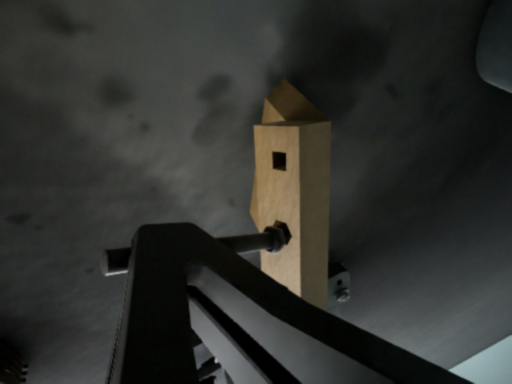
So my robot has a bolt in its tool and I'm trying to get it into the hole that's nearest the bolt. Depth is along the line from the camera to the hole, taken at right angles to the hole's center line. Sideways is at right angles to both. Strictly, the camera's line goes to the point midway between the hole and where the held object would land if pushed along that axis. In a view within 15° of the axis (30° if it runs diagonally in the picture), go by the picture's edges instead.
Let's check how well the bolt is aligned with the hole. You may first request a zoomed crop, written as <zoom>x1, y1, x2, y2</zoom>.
<zoom>230, 140, 420, 330</zoom>
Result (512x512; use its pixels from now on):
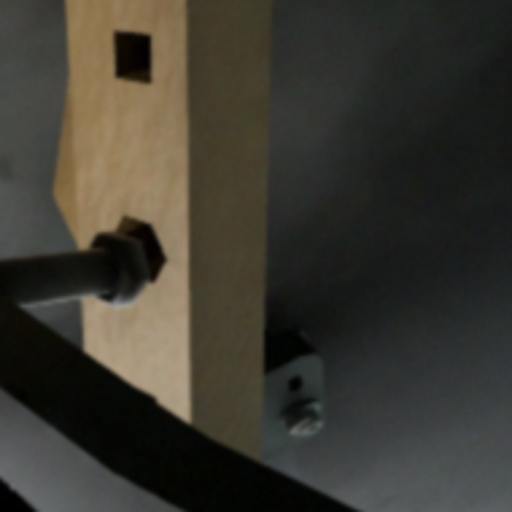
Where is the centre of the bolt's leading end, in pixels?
[126, 267]
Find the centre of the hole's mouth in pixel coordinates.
[138, 249]
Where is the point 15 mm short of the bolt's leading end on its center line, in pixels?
[33, 279]
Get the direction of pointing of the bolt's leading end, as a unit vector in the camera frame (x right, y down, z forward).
[0.74, 0.02, 0.68]
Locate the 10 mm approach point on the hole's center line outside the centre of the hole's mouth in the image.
[88, 274]
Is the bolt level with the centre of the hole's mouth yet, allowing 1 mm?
no
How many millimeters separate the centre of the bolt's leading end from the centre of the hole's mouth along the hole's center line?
11.5 mm
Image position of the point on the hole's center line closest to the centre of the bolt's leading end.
[80, 278]
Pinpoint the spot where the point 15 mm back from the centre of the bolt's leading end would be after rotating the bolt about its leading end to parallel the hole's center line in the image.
[36, 313]
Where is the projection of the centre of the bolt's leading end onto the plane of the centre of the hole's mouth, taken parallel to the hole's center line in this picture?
[184, 237]
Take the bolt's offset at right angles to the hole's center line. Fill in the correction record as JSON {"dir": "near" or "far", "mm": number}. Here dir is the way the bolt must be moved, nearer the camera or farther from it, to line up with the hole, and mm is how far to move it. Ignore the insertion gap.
{"dir": "far", "mm": 9.3}
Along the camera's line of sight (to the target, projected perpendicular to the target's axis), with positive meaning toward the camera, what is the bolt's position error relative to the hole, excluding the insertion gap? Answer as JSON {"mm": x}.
{"mm": 9.3}
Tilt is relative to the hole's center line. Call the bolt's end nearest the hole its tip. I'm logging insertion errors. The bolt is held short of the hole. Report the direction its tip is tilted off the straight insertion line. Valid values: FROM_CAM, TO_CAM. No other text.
FROM_CAM
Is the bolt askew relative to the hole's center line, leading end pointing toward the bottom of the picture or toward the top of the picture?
down
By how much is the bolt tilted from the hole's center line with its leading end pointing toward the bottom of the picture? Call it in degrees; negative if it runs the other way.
13
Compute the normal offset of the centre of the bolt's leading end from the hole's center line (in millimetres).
9.4 mm
